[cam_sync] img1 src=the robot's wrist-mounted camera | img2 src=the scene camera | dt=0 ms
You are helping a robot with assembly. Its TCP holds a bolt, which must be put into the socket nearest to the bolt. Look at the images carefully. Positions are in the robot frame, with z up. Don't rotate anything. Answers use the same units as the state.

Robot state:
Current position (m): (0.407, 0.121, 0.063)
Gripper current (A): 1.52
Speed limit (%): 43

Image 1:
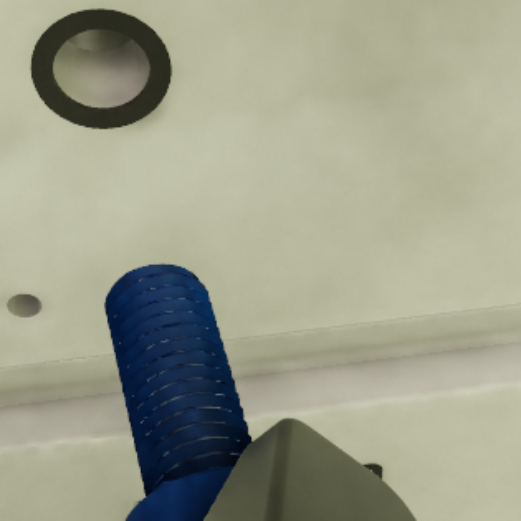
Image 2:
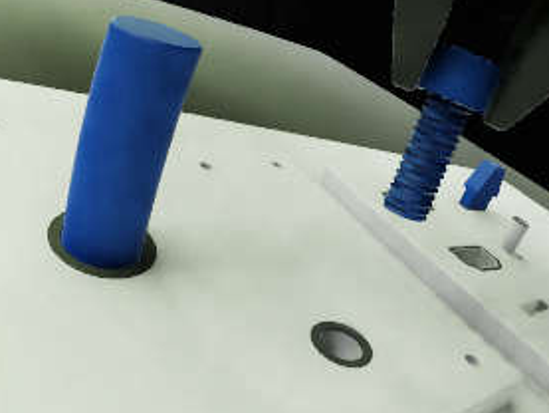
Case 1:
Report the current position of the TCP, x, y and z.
(0.407, 0.121, 0.063)
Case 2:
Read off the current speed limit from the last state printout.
43%
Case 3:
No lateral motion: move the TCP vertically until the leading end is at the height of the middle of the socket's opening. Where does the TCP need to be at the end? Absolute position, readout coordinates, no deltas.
(0.407, 0.121, 0.035)
